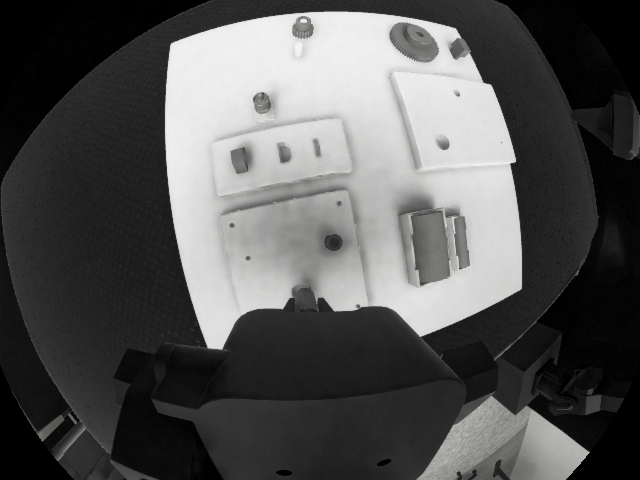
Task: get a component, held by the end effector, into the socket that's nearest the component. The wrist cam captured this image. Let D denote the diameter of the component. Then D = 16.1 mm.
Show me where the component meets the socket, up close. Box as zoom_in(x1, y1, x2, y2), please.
zoom_in(260, 230, 360, 330)
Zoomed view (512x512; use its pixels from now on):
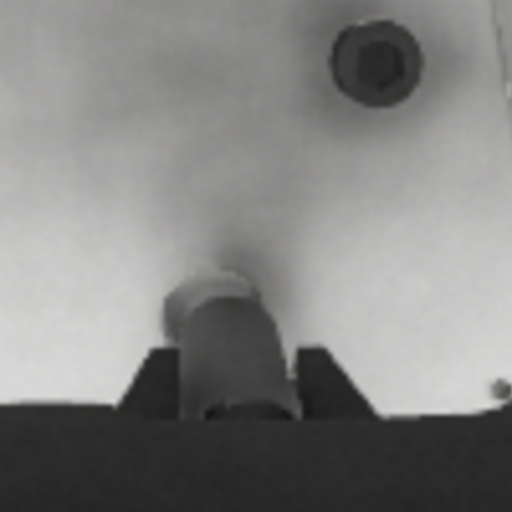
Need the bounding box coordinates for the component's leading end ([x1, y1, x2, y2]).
[179, 295, 279, 389]
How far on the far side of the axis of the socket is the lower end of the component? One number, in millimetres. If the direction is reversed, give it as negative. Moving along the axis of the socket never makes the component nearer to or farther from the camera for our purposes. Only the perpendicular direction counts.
+3
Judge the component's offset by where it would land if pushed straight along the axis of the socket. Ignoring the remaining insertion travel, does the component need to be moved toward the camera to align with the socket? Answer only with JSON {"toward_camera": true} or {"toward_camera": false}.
{"toward_camera": true}
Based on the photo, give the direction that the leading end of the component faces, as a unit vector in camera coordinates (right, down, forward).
[-0.10, -0.06, 0.99]
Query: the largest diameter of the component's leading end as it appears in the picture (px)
100
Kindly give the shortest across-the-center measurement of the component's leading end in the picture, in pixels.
94
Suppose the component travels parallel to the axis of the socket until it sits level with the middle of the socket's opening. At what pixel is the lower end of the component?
(228,337)
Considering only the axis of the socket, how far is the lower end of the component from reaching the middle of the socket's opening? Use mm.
Unclear from this far: about 0 to 14 mm. A closer look would help.
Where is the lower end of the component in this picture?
(229,342)
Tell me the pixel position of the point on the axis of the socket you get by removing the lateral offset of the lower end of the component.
(214,326)
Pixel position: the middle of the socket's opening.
(214,321)
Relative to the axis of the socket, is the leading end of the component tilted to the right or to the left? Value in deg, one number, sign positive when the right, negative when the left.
0.0
